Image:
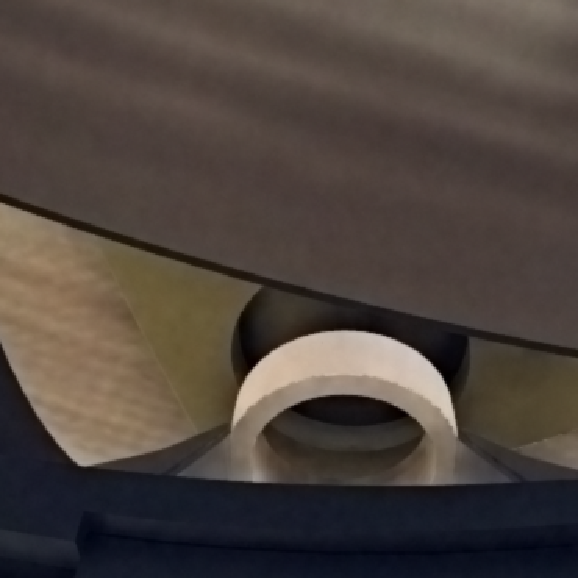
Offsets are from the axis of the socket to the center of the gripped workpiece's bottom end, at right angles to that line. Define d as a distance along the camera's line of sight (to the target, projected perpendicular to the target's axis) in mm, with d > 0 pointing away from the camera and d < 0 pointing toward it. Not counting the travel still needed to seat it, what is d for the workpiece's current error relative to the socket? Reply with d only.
10
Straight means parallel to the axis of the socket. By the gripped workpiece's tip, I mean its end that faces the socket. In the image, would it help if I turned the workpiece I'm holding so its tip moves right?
Yes
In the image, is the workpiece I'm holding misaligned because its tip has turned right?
No
